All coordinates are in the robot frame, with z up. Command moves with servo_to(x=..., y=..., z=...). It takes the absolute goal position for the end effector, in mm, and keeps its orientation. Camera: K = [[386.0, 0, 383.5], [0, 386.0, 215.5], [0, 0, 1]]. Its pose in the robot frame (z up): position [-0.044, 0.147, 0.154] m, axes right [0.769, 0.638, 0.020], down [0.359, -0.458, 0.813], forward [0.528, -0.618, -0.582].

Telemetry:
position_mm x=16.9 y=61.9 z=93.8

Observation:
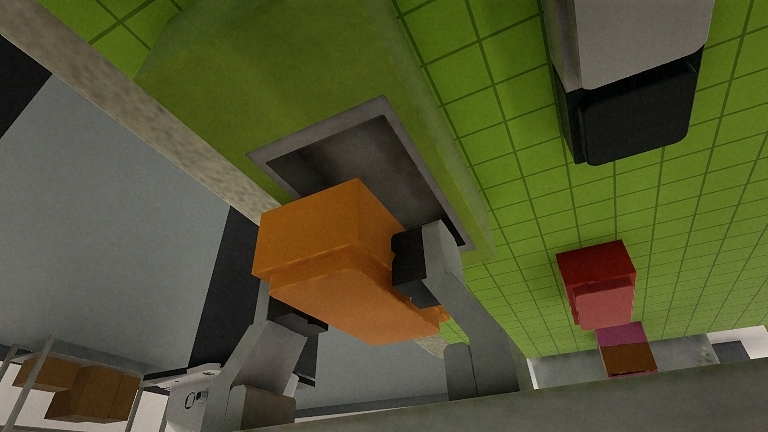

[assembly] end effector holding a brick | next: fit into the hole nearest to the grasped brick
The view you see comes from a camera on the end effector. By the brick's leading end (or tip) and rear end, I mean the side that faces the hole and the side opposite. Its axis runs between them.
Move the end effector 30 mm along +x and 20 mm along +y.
servo_to(x=46.9, y=81.9, z=93.8)
